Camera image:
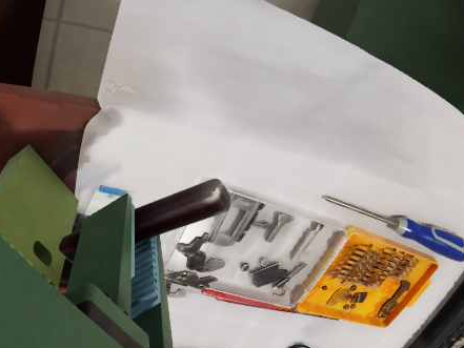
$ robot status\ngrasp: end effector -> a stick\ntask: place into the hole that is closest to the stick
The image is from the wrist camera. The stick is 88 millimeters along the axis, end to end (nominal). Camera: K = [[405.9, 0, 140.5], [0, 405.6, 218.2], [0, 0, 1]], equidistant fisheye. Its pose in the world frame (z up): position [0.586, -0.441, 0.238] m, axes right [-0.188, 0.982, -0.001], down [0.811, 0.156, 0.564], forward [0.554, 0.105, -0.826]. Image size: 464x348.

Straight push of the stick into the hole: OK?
Not yet. Tilt the stick's back end 7.4° toward the top of the picture and 14.0° to the far side, pivoting on its leading end. Shift the stick 4.8 mm toward the top of the picture and 7.4 mm to the far side. Then guide it straight in.
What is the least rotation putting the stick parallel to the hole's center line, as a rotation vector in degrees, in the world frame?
[-11, -11, 0]
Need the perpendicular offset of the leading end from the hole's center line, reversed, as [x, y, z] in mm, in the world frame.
[-0.7, -0.7, -8.8]
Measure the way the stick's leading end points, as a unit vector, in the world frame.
[0.68, -0.68, -0.27]
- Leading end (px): [65, 250]
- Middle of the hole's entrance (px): [42, 253]
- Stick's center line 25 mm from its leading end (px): [102, 237]
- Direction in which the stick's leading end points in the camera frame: [-0.79, 0.29, 0.53]
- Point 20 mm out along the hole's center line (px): [70, 236]
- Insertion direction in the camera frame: [-0.82, 0.47, 0.32]
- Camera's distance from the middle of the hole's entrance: 21.8 cm
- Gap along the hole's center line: 17.5 mm
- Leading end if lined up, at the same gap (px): [67, 238]
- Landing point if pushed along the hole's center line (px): [40, 265]
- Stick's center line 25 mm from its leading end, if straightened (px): [105, 227]
